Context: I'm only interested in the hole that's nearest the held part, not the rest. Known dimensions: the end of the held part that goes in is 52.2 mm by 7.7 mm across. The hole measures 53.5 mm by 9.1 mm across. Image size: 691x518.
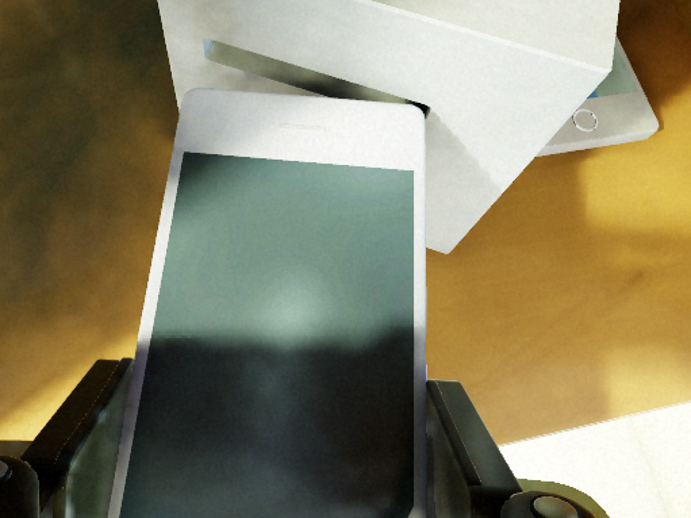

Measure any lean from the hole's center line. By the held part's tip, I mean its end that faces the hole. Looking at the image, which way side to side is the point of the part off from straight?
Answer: Left
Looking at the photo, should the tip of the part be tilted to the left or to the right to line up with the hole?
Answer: To the right.
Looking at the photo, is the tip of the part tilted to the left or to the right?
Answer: To the left.
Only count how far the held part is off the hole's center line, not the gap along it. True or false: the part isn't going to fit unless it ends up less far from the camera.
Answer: False
